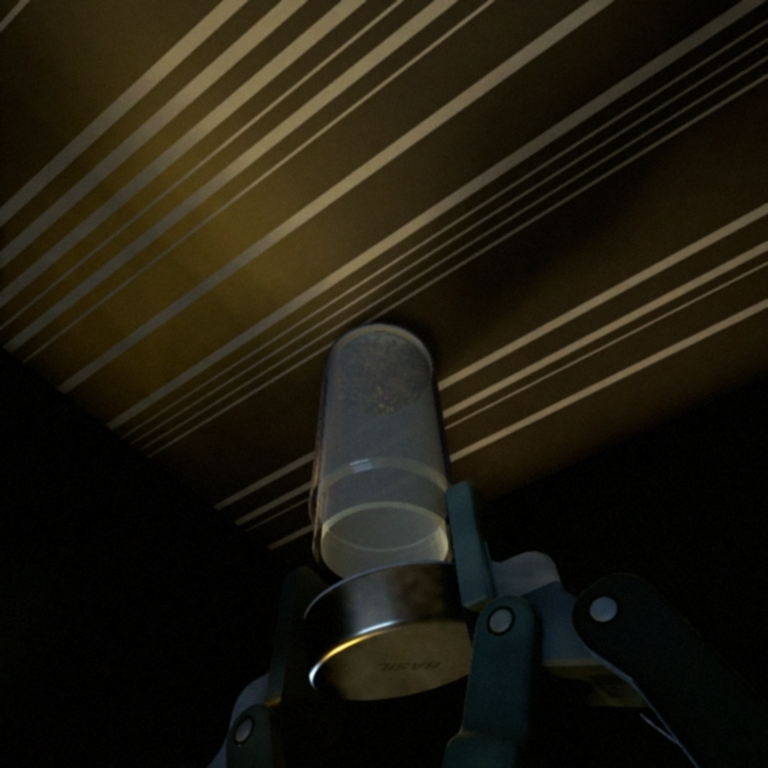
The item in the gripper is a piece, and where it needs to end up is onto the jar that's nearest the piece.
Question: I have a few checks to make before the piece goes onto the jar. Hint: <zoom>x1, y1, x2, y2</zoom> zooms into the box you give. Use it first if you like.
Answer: <zoom>170, 360, 560, 750</zoom>
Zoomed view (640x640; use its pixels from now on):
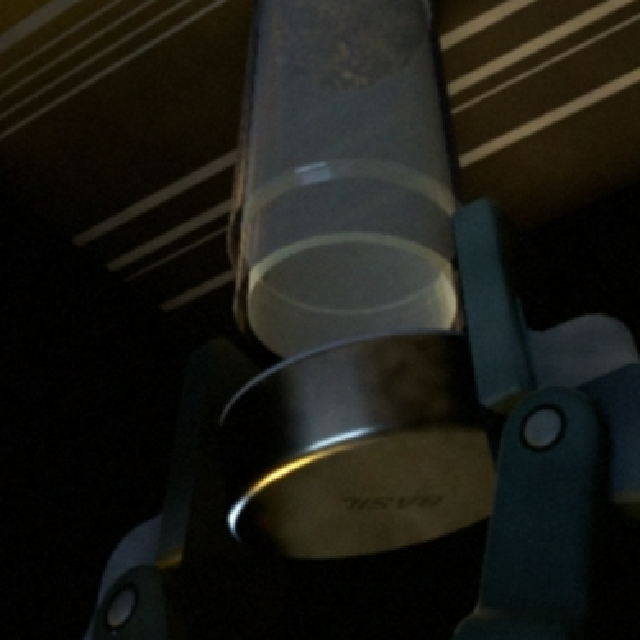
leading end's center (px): (370, 405)
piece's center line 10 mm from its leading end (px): (384, 473)
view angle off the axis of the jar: 49.8 degrees
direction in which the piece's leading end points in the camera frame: [-0.18, -0.70, 0.69]
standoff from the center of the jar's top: 33 mm
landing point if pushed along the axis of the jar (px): (363, 235)
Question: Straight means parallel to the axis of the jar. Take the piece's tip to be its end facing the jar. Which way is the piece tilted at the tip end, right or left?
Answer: Left
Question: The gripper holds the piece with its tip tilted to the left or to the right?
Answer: The tip is tilted to the left.
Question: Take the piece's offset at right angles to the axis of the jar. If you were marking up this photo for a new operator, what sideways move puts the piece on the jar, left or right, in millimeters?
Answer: Left, 2 mm
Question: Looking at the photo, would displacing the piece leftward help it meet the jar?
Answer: Yes
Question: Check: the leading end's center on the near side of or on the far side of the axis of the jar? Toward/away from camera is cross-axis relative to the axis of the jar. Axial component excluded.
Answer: near side
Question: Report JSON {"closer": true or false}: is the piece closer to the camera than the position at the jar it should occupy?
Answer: {"closer": true}
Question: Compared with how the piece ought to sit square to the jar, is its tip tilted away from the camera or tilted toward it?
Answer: Toward it
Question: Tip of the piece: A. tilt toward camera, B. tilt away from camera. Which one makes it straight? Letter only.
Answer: B
